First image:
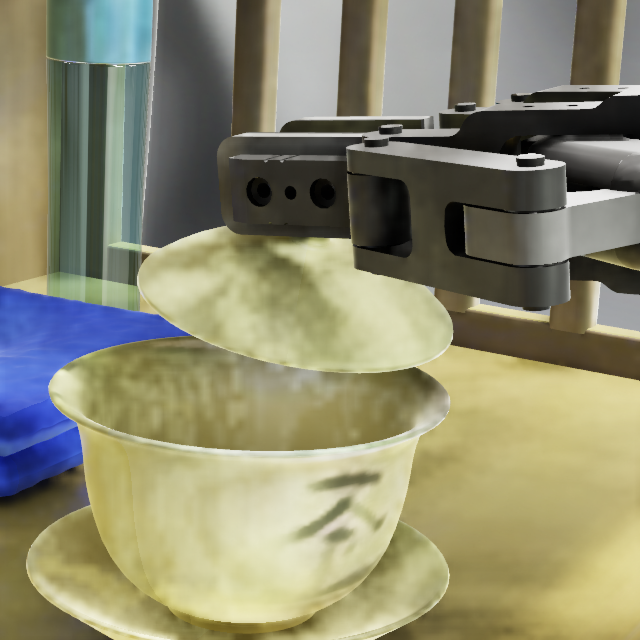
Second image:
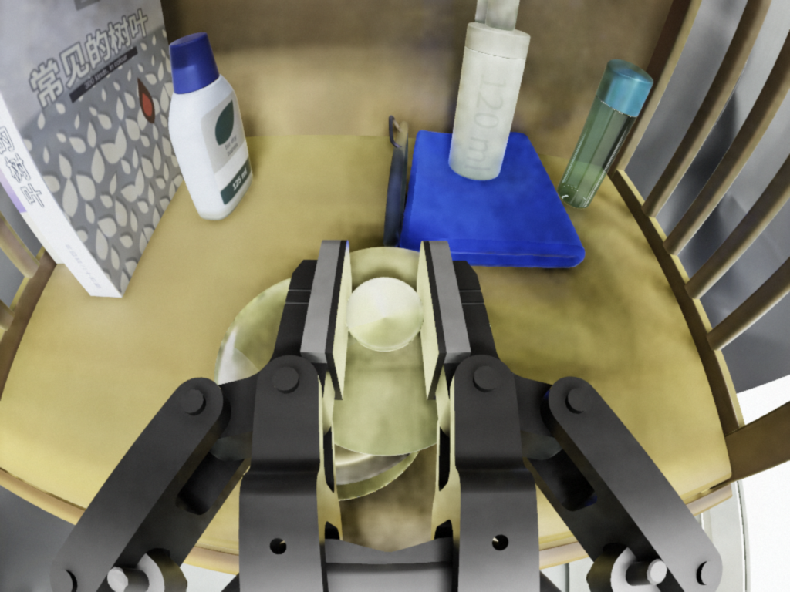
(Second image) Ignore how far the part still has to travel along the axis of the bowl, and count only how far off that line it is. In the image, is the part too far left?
No

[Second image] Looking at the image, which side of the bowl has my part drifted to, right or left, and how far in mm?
Right, 21.6 mm

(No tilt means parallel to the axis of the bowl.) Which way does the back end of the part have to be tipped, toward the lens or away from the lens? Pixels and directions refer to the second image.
Away from the lens

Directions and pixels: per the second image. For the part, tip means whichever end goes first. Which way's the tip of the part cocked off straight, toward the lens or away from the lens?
Away

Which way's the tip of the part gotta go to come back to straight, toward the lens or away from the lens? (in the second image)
Toward

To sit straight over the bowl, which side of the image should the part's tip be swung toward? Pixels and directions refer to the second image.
Left

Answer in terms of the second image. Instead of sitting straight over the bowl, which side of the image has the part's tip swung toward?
Right
